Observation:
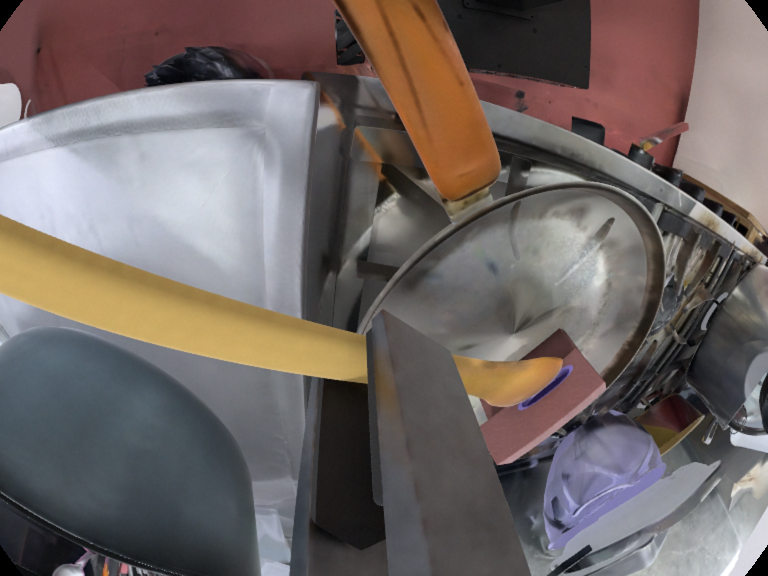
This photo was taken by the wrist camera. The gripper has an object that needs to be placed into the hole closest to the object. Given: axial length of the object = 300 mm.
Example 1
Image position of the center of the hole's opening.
(545, 388)
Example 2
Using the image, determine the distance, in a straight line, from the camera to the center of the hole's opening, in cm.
23.3 cm
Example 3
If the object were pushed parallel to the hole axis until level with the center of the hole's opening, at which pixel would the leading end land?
(546, 385)
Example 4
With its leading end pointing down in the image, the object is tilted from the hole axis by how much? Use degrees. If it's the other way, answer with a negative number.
-6.7
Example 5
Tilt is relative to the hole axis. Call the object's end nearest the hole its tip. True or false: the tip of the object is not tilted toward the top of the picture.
False
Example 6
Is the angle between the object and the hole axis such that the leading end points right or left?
right
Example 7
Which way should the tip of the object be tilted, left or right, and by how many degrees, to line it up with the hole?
Left, 4.4 degrees
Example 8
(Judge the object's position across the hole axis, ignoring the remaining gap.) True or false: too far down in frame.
False
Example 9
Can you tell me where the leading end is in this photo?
(545, 384)
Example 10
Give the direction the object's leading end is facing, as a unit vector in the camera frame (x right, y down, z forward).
[0.69, 0.29, 0.67]
